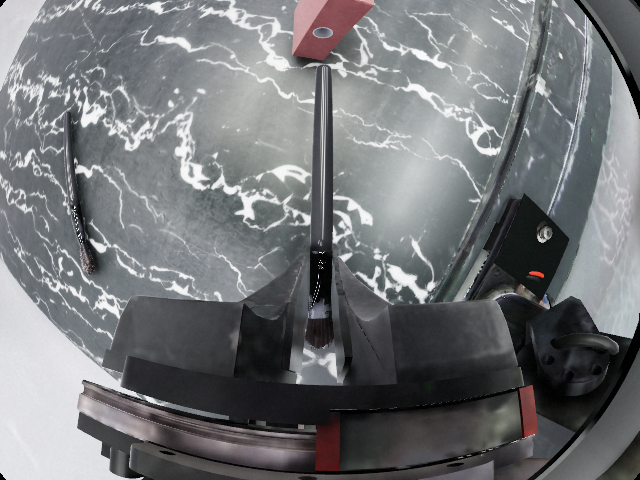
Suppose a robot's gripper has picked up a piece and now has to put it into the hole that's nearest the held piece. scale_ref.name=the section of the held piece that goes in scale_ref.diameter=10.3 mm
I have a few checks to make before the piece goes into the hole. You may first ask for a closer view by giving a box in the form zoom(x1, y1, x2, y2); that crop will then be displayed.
zoom(260, 0, 420, 160)
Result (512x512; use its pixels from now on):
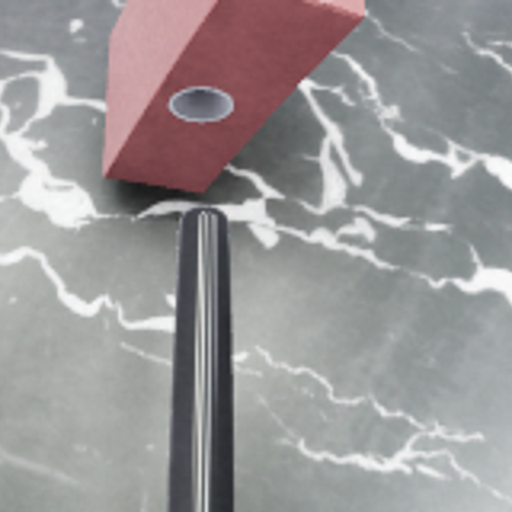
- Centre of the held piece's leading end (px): (204, 208)
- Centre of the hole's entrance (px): (201, 105)
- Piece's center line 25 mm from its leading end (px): (203, 331)
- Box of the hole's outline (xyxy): [173, 89, 229, 119]
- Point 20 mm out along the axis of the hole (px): (201, 185)
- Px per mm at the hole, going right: 5.2
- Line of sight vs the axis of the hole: 54°
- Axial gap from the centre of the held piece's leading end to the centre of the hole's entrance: 28 mm
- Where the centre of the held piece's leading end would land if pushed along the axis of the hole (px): (204, 91)
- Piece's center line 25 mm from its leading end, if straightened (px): (204, 330)

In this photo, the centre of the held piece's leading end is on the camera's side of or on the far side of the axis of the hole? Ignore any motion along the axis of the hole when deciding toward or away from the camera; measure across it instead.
Camera's side
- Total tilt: 0°
